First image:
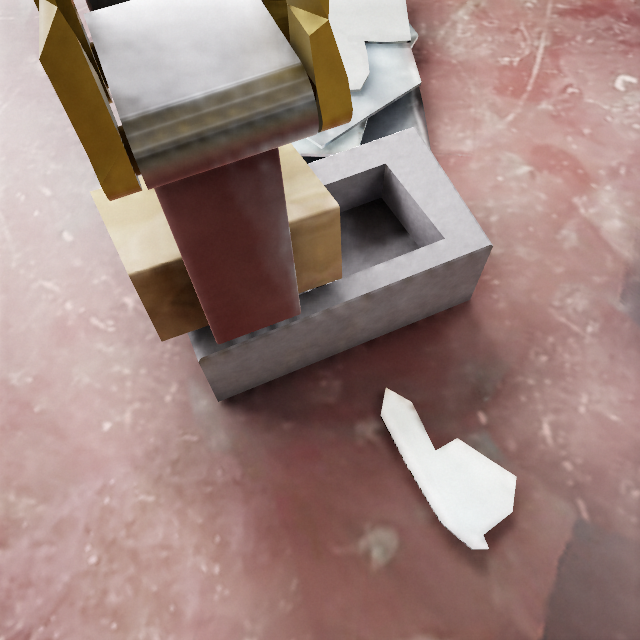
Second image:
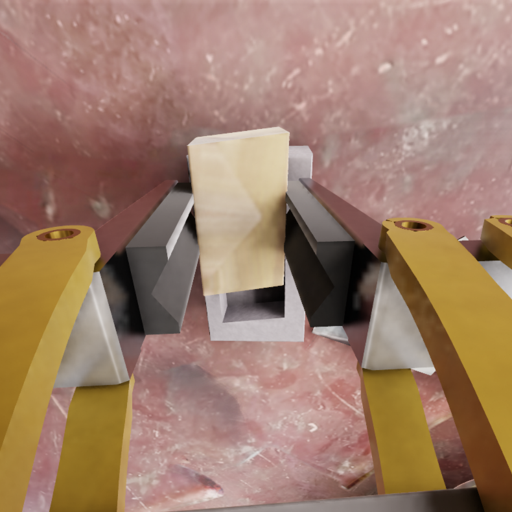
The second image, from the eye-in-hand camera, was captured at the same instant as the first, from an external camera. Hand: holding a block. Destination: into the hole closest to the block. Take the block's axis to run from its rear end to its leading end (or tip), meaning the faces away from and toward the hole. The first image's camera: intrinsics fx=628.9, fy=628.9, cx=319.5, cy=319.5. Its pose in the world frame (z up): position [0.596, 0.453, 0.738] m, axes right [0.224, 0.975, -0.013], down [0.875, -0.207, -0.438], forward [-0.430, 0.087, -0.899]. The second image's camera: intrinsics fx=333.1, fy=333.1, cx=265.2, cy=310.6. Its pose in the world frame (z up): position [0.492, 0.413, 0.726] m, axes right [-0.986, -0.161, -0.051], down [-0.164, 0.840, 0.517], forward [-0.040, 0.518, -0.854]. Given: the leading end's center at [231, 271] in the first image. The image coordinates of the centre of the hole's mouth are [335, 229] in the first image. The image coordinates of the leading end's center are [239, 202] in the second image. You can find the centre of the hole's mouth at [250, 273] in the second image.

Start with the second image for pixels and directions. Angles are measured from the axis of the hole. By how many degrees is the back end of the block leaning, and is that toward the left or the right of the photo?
7°, toward the right.
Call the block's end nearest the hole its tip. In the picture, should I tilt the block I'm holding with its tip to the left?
No
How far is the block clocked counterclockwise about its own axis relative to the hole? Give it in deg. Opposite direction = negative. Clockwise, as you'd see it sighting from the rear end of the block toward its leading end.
-1
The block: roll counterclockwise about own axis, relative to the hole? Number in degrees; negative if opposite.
-1
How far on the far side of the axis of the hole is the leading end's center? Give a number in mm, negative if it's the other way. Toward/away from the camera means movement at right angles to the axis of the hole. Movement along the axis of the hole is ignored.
-29.7
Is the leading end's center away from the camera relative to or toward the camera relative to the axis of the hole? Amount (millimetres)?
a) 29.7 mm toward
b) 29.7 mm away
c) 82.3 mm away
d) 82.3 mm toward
a
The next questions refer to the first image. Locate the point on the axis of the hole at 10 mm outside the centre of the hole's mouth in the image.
[335, 208]
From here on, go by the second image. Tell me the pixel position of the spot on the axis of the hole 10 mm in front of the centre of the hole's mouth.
[248, 282]
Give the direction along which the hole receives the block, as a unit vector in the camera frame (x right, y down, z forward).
[0.05, -0.52, 0.85]
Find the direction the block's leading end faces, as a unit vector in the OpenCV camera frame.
[-0.08, -0.53, 0.85]
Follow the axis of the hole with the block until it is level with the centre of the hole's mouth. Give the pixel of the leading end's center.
[240, 200]
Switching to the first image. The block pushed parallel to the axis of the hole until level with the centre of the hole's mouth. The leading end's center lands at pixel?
[232, 276]
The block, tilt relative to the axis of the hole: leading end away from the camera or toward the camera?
toward
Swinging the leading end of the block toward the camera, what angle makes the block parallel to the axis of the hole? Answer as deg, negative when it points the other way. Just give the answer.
-8
